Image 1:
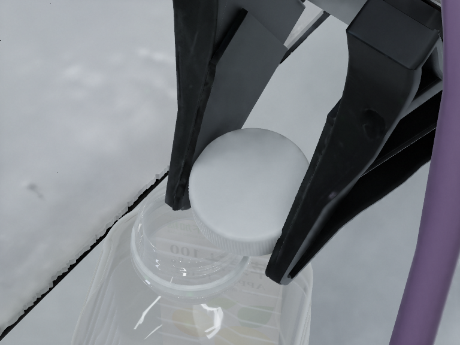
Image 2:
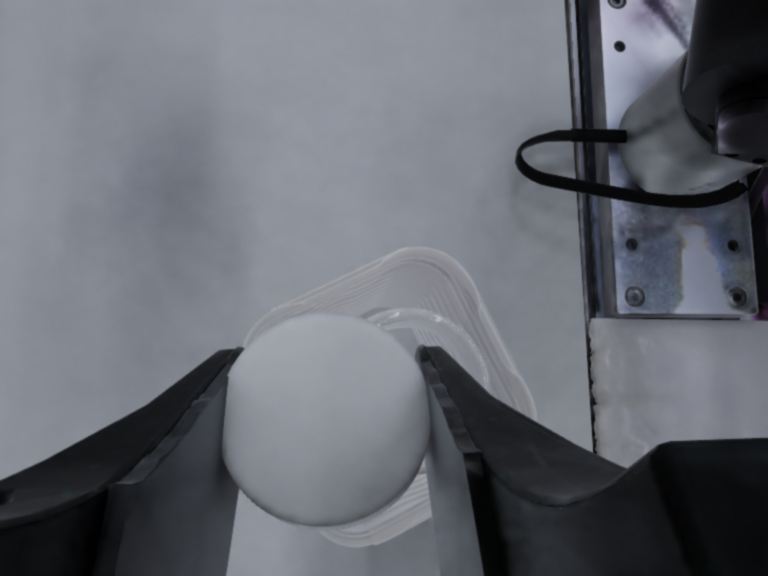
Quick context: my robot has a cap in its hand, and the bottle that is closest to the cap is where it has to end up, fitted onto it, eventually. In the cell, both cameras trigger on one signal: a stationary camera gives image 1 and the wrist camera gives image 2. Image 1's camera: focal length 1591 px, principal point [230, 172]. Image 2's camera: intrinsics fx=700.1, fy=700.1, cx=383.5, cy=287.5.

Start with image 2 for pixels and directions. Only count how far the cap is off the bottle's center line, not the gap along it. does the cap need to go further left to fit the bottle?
no
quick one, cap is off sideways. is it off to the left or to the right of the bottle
to the left
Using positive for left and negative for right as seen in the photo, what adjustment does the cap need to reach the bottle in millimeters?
-20.1 mm
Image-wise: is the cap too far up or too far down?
Too far down
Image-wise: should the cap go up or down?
Up
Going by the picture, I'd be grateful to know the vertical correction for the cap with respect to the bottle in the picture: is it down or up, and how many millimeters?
Up, 7.2 mm
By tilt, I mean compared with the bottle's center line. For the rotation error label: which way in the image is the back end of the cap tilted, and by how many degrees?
Left, 4°
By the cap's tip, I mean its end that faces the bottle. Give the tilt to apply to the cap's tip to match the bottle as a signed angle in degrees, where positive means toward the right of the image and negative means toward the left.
-4°
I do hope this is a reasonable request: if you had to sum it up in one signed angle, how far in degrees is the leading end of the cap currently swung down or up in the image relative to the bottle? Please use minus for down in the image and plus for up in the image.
-12°
